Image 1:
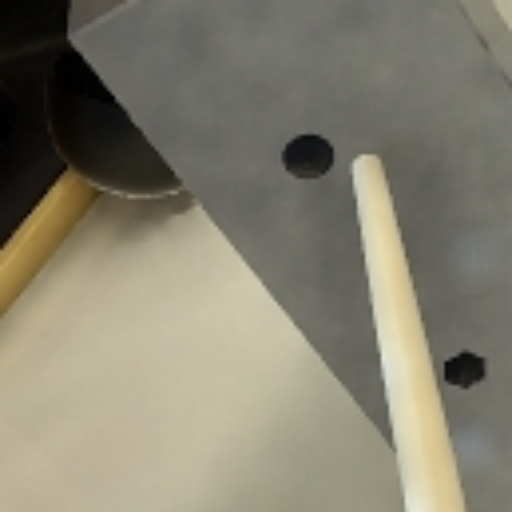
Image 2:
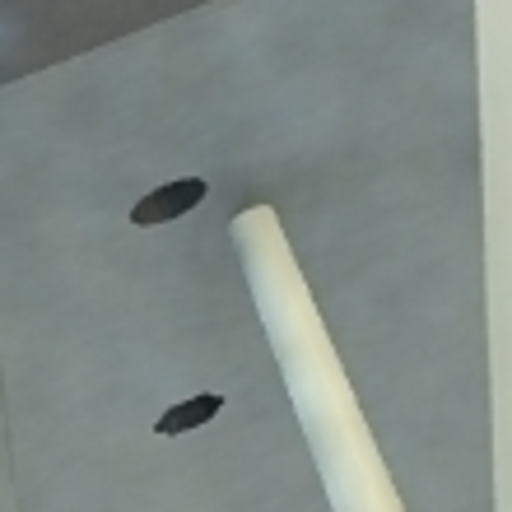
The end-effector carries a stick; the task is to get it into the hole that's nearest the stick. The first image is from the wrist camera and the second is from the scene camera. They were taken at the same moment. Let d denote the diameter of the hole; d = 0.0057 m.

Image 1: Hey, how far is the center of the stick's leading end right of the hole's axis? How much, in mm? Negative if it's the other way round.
+6
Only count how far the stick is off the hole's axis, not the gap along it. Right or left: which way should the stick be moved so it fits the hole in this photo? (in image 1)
left
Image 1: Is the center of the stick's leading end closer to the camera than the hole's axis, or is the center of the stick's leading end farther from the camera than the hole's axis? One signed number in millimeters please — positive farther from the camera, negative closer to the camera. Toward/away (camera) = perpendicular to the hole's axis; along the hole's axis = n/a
+1
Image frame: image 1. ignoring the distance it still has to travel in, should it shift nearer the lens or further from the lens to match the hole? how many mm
nearer the lens, 1 mm
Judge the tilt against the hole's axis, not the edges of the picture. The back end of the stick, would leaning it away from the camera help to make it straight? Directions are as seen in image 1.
No
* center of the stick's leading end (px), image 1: [366, 164]
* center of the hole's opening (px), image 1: [308, 156]
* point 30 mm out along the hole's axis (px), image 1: [328, 315]
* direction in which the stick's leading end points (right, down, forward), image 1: [-0.16, -0.61, 0.77]
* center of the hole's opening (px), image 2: [168, 202]
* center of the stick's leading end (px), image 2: [247, 213]
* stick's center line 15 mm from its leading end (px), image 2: [328, 411]
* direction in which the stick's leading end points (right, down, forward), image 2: [-0.36, -0.89, 0.27]
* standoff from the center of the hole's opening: 1 mm
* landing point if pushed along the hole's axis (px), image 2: [239, 196]
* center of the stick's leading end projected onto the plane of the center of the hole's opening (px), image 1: [365, 157]
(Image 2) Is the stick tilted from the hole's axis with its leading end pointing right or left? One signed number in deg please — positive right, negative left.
+3
